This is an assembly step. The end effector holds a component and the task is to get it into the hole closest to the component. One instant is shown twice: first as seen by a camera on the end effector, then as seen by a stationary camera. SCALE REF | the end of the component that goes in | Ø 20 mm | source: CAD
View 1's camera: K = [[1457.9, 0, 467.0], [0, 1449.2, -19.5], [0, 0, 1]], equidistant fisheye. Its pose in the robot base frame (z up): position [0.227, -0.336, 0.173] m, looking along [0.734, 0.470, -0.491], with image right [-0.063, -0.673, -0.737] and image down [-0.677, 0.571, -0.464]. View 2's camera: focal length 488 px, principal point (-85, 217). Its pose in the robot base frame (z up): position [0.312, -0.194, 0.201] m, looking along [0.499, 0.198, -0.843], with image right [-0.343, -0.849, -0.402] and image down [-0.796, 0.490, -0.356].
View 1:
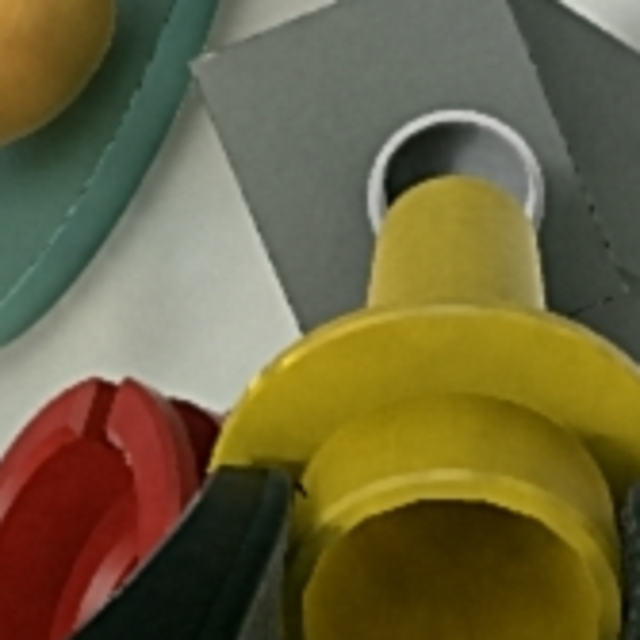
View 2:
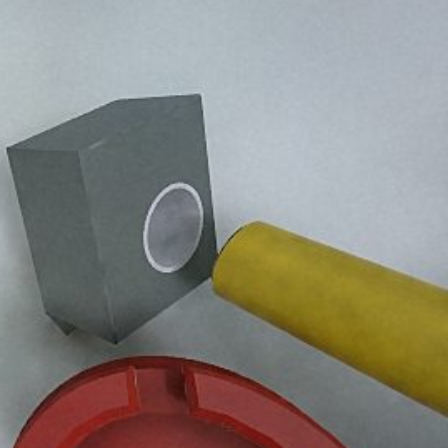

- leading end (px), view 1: (456, 248)
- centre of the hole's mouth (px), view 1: (456, 197)
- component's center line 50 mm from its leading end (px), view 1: (453, 445)
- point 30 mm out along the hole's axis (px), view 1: (455, 229)
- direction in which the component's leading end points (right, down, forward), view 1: [0.00, -0.19, 0.98]
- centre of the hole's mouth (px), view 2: (174, 228)
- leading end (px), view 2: (238, 259)
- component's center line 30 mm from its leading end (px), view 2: (397, 329)
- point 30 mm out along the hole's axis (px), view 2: (305, 252)
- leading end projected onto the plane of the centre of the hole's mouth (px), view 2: (172, 244)
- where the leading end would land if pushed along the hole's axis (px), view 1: (457, 229)
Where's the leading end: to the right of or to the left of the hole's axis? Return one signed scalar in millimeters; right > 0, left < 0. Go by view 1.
0.1
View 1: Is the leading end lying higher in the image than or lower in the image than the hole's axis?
lower
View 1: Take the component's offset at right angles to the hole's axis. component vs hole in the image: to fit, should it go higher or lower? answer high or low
high
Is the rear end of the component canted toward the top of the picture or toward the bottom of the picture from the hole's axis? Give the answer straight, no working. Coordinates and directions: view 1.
down
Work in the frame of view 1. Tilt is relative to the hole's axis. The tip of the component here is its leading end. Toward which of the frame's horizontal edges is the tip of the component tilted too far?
Toward the top edge
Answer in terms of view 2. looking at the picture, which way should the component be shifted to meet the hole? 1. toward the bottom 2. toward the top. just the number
2
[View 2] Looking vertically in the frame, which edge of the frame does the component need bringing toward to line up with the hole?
The top edge
